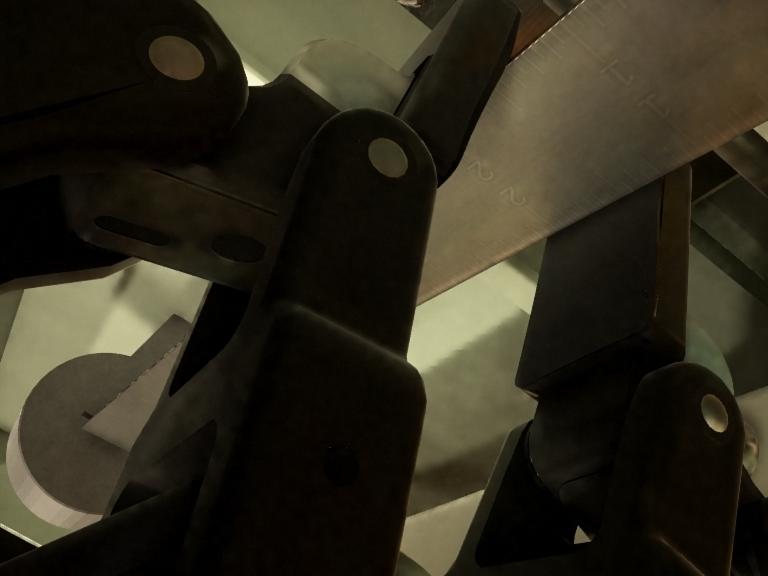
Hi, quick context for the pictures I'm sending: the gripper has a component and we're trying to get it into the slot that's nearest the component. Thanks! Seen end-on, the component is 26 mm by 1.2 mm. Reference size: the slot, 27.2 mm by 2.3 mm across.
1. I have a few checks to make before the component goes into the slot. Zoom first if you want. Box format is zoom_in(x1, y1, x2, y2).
zoom_in(30, 350, 180, 500)
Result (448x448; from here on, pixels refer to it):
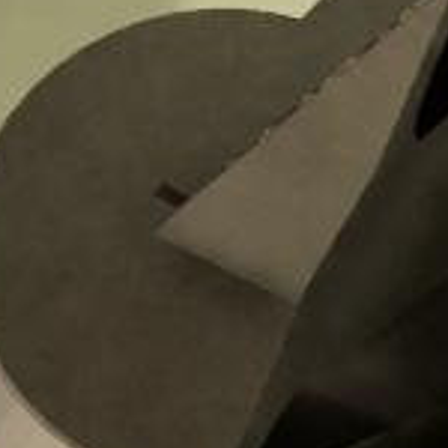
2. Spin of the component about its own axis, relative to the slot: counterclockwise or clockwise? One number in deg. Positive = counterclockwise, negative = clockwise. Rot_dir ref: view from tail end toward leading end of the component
6
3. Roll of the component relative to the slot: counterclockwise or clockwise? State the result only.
Counterclockwise
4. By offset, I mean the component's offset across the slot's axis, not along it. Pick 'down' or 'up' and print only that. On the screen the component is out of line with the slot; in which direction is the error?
down
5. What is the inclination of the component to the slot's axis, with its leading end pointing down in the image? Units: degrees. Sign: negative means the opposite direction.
-7
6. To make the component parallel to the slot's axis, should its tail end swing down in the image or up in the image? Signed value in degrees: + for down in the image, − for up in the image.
-7
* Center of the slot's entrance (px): (239, 237)
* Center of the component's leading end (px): (237, 270)
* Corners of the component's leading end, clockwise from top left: (155, 225), (320, 307), (316, 314), (151, 232)
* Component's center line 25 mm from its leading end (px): (279, 242)
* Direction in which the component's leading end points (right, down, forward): [-0.53, 0.32, 0.79]
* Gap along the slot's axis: 5.4 mm
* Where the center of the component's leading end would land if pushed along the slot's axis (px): (228, 280)
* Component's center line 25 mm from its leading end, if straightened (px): (281, 220)
